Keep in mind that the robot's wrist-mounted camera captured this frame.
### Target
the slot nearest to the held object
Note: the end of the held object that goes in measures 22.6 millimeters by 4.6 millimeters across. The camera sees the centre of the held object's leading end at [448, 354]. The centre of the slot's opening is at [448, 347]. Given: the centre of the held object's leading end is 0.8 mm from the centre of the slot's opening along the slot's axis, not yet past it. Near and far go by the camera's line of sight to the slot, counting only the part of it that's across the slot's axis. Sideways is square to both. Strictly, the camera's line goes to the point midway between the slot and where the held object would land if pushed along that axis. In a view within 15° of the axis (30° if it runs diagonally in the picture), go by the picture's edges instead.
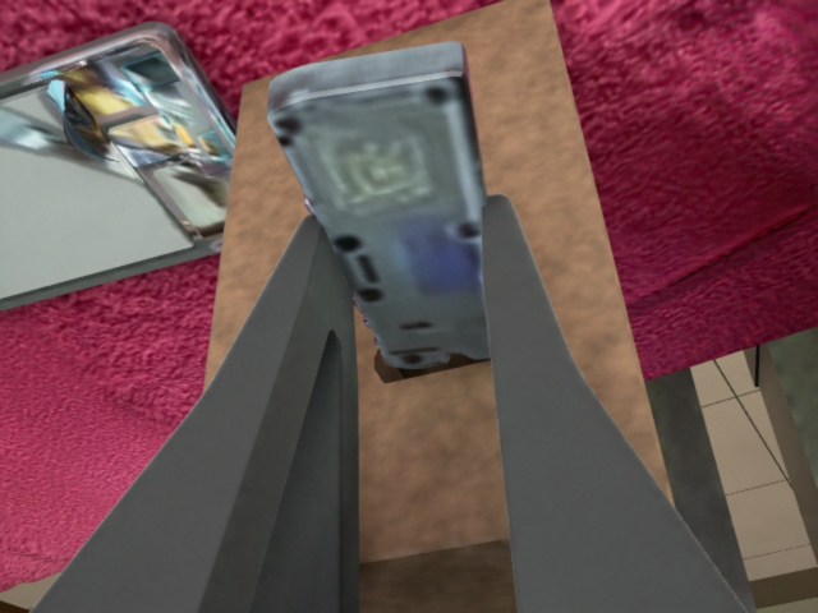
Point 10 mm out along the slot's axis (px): [430, 314]
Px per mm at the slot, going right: 5.8
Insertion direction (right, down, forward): [0.32, 0.58, 0.75]
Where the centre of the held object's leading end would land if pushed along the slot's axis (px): [450, 357]
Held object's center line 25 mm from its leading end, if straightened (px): [399, 263]

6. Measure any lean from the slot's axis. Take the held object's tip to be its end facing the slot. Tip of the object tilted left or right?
Left

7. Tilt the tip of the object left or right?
Right

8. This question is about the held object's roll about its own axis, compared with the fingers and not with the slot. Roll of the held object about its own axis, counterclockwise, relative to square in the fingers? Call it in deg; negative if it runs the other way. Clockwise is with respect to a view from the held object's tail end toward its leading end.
+1

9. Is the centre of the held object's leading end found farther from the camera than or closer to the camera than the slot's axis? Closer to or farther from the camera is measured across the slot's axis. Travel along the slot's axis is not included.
Closer

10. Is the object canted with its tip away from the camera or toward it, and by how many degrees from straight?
Tip away from the camera, 10°

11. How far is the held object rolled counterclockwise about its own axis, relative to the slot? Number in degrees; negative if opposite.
-3

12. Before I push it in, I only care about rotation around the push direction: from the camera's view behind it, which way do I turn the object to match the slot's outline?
Counterclockwise
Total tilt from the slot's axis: 11°
